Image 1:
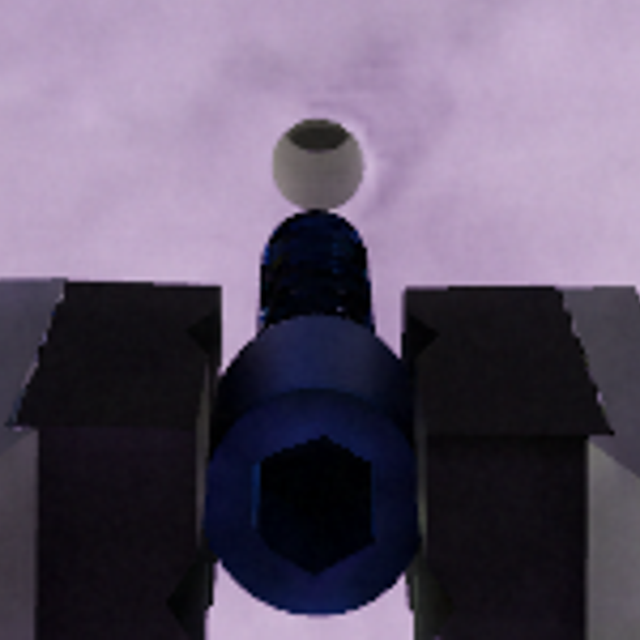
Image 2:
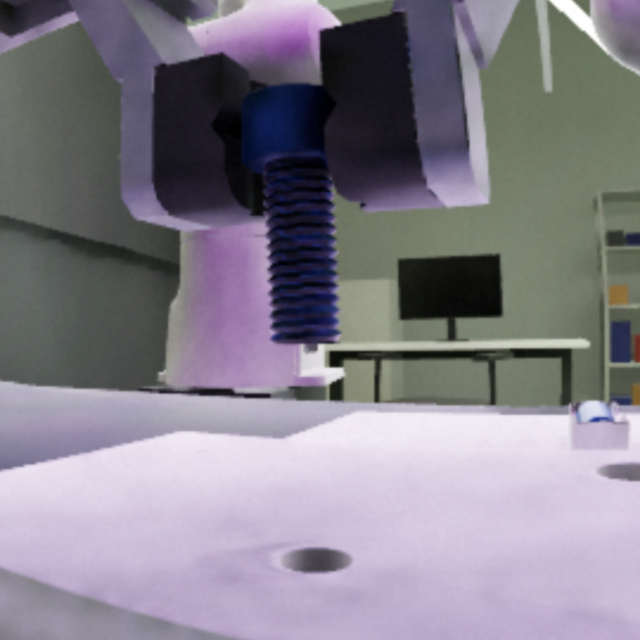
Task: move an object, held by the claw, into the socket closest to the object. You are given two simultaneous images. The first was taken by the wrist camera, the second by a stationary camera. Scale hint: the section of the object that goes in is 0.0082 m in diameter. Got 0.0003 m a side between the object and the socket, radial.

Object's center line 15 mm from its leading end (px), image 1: x=313, y=373
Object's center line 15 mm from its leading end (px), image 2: x=302, y=210
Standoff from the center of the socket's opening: 26.8 mm
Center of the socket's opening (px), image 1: x=318, y=165
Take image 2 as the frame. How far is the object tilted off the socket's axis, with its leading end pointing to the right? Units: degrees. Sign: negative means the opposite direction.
0
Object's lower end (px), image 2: x=305, y=343
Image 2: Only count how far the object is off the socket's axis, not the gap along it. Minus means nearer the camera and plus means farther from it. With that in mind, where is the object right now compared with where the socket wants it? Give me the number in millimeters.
-4.2 mm
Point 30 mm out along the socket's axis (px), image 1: x=320, y=341
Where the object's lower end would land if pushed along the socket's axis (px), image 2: x=304, y=571
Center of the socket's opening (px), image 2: x=315, y=559
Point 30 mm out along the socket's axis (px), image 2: x=315, y=315
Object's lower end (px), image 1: x=314, y=259
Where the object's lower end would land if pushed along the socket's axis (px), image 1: x=314, y=120
